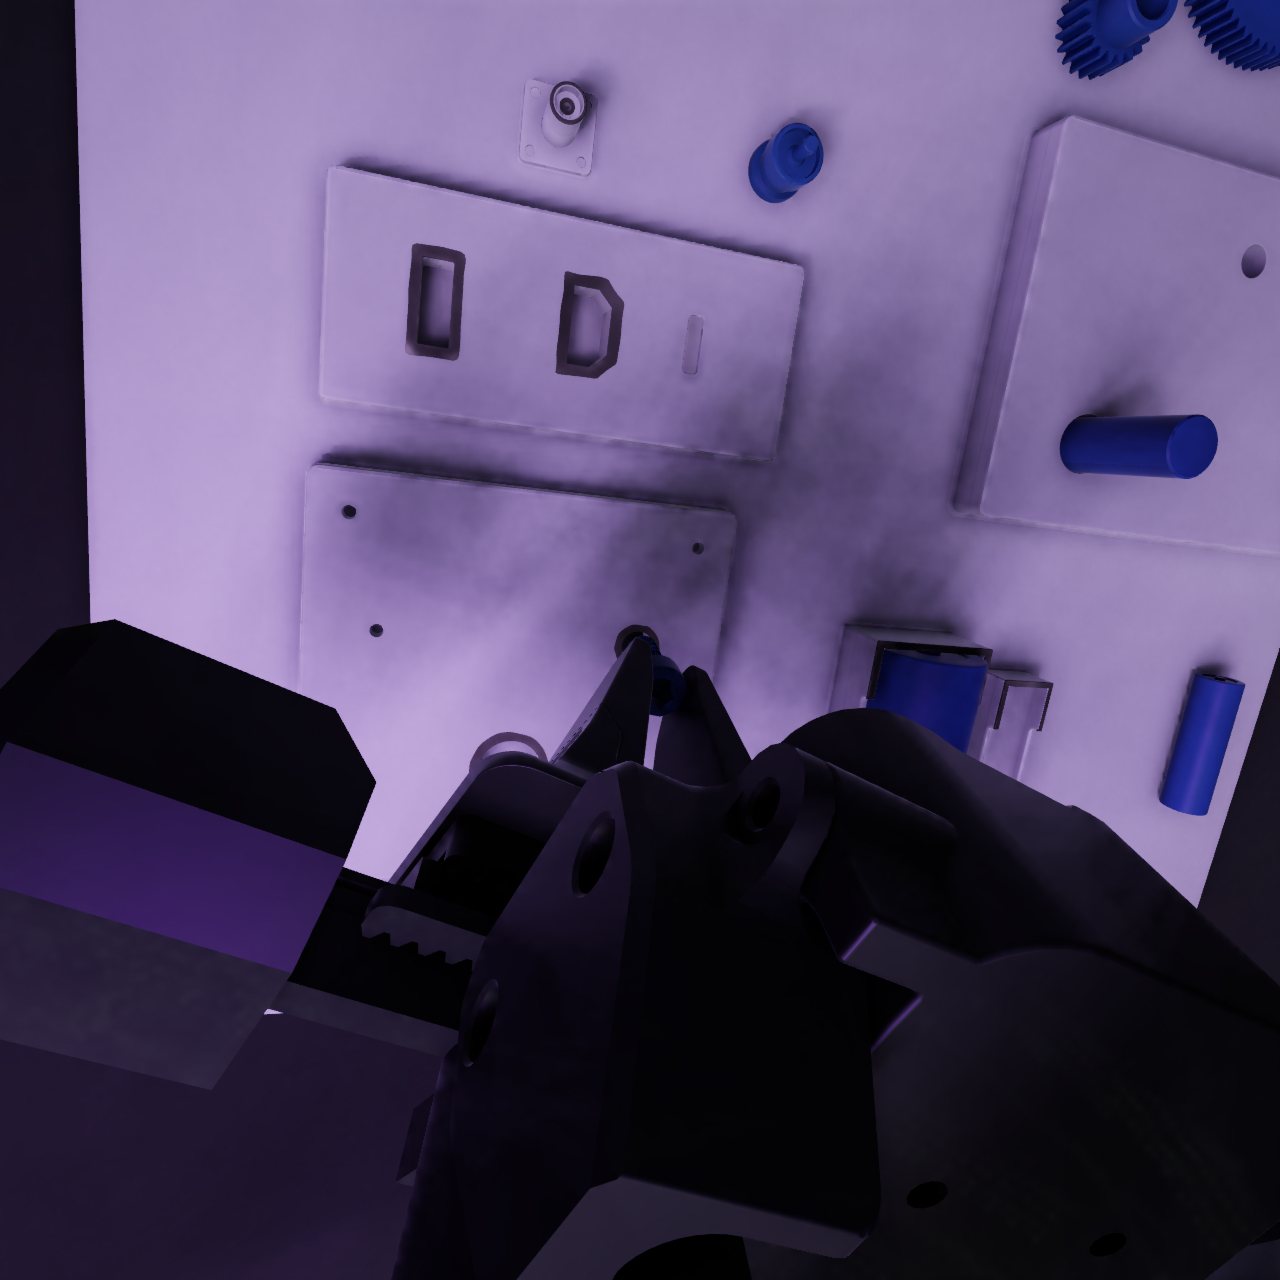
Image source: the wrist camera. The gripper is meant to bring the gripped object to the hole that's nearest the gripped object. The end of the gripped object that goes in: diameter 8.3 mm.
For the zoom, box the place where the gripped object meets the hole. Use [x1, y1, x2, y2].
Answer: [600, 590, 720, 710]
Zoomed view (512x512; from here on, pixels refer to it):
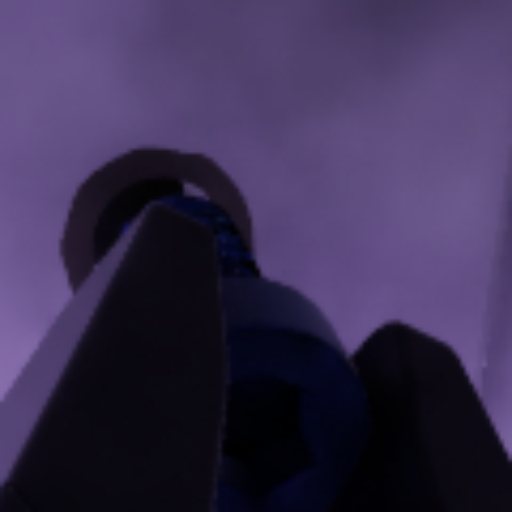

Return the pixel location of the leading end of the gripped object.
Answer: (176, 253)

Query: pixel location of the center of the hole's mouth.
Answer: (158, 242)

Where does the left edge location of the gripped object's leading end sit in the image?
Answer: (111, 255)

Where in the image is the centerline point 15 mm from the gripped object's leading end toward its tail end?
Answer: (212, 340)

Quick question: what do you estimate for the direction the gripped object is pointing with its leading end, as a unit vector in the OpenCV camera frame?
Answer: [-0.13, -0.33, 0.94]

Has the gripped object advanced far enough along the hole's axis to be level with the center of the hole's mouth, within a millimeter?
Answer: no

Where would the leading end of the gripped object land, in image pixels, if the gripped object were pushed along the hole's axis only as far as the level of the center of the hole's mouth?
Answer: (138, 214)

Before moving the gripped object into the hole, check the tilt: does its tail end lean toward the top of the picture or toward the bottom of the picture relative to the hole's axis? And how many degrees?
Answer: 5° down

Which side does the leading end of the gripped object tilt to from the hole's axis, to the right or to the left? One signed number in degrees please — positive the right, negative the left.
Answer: 7

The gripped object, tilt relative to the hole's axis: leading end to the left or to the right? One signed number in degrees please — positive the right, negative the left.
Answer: 7

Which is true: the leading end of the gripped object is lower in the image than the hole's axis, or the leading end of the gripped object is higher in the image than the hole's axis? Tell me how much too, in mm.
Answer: 2.0 mm higher

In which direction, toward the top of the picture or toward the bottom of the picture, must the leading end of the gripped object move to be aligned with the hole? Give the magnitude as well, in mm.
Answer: 2.0 mm down

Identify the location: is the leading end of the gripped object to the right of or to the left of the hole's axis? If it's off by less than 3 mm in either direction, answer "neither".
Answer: neither

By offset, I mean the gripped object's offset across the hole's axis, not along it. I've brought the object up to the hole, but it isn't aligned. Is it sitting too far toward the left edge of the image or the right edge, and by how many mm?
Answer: The left edge, 1.3 mm
